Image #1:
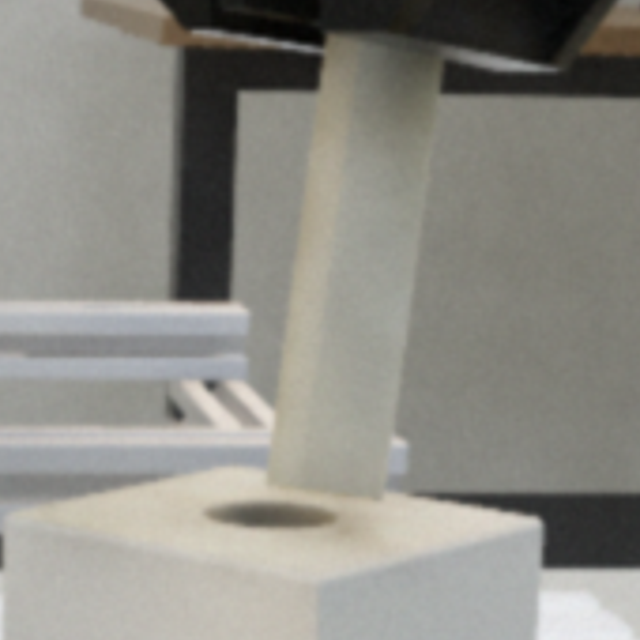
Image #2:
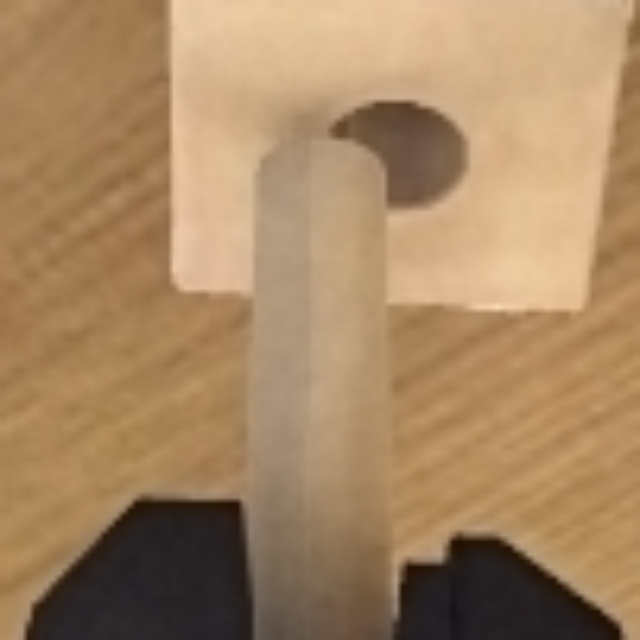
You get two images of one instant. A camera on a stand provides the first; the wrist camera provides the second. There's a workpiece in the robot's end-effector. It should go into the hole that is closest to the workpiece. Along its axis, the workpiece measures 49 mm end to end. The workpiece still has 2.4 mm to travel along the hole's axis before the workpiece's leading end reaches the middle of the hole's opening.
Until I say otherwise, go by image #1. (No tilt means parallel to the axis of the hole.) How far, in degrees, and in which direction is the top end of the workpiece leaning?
6° to the right

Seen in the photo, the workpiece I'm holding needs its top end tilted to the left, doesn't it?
Yes

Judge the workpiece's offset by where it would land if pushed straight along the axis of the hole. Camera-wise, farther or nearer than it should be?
Nearer

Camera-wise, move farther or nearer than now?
Farther

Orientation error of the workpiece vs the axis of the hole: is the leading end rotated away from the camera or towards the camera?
towards
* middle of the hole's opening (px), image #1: (271, 514)
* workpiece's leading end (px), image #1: (323, 493)
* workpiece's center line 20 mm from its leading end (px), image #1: (361, 222)
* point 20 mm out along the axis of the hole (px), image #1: (281, 246)
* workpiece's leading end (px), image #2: (320, 174)
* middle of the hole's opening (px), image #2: (394, 158)
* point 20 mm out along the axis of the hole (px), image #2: (389, 377)
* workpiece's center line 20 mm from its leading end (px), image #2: (319, 440)
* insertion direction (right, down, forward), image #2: [0.03, -0.71, 0.71]
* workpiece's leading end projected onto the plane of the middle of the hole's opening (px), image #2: (322, 151)
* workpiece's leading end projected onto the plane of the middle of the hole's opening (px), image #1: (322, 524)
